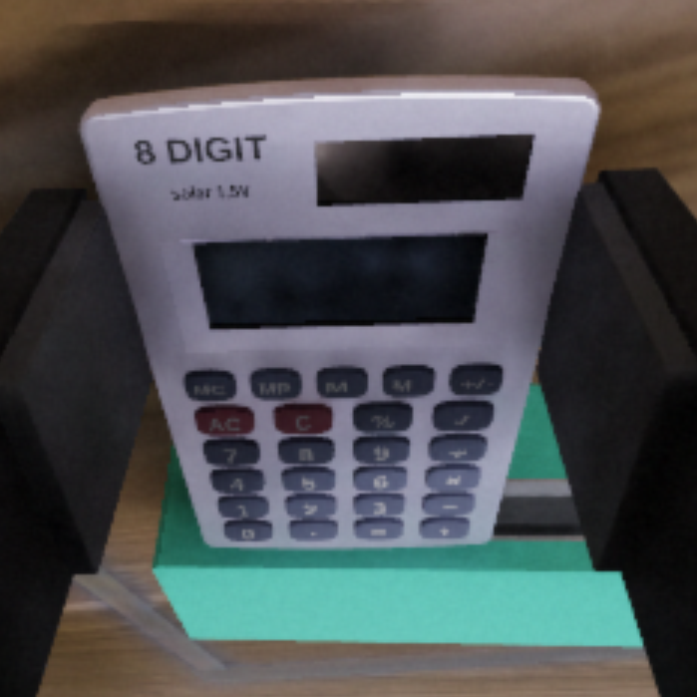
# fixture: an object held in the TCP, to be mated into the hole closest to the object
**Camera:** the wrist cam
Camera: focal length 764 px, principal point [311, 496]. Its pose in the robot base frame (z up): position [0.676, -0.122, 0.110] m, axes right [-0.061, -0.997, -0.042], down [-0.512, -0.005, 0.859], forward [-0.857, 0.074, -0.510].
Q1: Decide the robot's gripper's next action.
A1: Tilt the object's back end 5° toward the viewer, pivoting on its leading end. Shift the object 25.2 mm to the right and 10.8 mm away from the viewer. Then guide it straight in.
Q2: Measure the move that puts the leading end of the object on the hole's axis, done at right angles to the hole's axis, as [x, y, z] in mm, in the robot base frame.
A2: [0.0, -26.3, -7.7]
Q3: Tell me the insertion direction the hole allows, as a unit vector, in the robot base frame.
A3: [-1.00, 0.00, 0.00]
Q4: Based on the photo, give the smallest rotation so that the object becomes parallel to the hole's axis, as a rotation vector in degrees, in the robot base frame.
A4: [0, -5, 0]
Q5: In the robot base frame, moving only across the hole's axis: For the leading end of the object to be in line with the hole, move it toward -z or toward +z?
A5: -z
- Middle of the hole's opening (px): [477, 508]
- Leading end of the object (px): [345, 536]
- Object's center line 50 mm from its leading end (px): [341, 346]
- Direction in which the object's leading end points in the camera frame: [0.05, 0.59, 0.81]
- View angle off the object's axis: 33°
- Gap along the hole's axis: 2.0 mm
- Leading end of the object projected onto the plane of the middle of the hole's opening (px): [346, 541]
